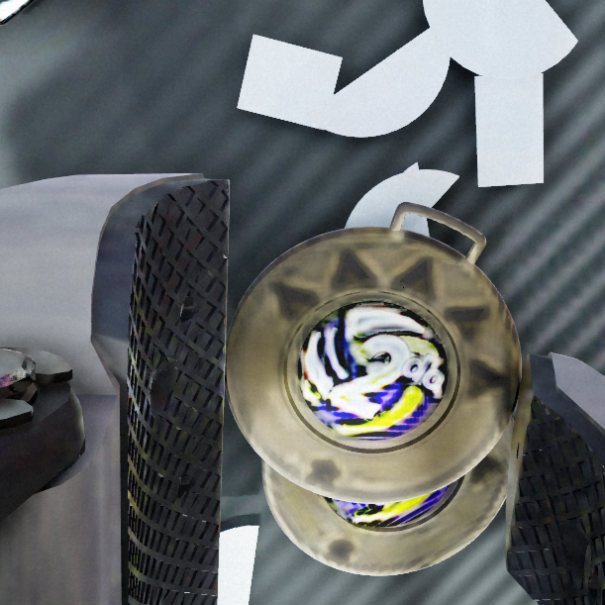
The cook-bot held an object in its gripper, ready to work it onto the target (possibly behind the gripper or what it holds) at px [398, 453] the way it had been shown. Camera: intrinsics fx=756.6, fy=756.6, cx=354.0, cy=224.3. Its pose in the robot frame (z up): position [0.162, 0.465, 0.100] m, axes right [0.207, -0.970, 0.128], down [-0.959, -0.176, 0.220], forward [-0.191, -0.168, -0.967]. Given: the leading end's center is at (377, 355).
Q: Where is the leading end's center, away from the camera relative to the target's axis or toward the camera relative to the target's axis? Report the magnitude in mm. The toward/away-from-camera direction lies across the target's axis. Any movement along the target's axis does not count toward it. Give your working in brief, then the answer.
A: Leading end at (377, 355), target at (398, 453)
Gap along the axis ≈ 7.6 mm
Pushed straight on, it lands at (368, 334)
Its miss has a component of 122.1 px toward the camera
Scale that way ≈ 6.47 px/mm
Offset = 122.1 / 6.47 = 18.9 mm
Answer: toward, 18.9 mm
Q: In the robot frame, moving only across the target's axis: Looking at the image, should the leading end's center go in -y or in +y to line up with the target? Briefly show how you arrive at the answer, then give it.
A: Move right ≈ -2.0 mm, along [0.52, -0.85, 0.00]
Move away from the camera ≈ 18.9 mm, along [-0.85, -0.52, 0.00]
y: -2.0 × -0.85 + 18.9 × -0.52 = -8.1 mm
Answer: -y
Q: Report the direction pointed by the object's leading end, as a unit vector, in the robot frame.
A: [0.06, -0.14, -0.99]
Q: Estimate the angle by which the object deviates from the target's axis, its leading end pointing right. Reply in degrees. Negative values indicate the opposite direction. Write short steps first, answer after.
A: Leading end at (377, 355)
10 mm back along its center line: (378, 392)
If it were straight, that would be at (391, 389)
The difference has a component of 12.8 px left
At about 8.68 px/mm, that's 12.8 / 8.68 = 1.5 mm
Its rear end leans asin(1.5 / 10) = 9° that way, so its leading end points right
Answer: 9
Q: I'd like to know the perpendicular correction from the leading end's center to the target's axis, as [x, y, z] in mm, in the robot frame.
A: [-17.1, -8.2, 0.0]
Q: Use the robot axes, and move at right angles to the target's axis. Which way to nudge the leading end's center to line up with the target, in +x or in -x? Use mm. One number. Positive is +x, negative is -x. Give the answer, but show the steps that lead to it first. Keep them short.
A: Move right ≈ -2.0 mm, along [0.52, -0.85, 0.00]
Move away from the camera ≈ 18.9 mm, along [-0.85, -0.52, 0.00]
x: -2.0 × 0.52 + 18.9 × -0.85 = -17.1 mm
Answer: -17.1
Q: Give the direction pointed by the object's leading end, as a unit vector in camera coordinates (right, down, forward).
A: [0.02, -0.25, 0.97]
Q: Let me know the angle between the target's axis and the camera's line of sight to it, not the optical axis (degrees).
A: 31°
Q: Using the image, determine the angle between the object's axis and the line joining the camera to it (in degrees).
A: 24°
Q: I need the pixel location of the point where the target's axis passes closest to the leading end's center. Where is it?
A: (409, 482)
